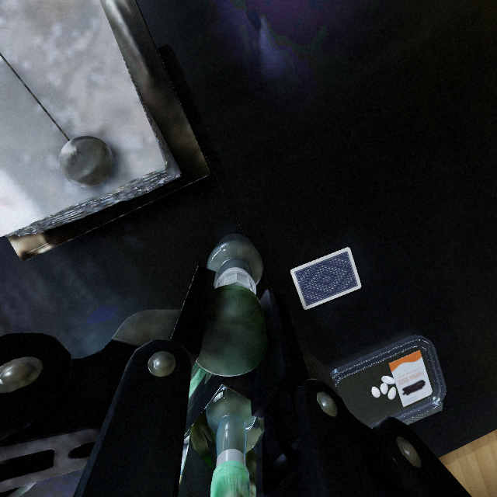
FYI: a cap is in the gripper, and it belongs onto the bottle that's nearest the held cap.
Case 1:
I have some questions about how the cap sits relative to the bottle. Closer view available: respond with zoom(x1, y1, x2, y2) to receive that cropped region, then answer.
zoom(170, 250, 310, 390)
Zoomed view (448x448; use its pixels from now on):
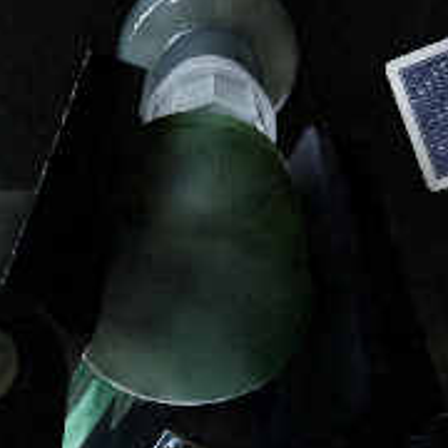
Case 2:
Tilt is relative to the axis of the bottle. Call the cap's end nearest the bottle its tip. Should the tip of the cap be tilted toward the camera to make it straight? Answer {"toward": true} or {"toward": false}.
{"toward": false}
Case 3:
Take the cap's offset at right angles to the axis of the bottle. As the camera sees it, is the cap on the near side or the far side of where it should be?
the near side
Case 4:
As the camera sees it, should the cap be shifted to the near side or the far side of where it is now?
the far side
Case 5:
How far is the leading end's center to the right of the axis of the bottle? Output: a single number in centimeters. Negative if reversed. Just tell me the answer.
-0.2
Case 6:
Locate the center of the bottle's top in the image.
(210, 154)
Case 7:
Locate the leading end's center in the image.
(196, 193)
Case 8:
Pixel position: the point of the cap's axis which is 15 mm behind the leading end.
(192, 283)
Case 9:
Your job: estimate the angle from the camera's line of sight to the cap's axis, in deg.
38
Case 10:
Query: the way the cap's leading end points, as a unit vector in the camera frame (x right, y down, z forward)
[-0.05, -0.36, 0.93]
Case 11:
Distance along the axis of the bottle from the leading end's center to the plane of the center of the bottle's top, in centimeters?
2.2 cm
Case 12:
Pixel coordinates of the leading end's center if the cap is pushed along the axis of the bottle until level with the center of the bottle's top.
(198, 133)
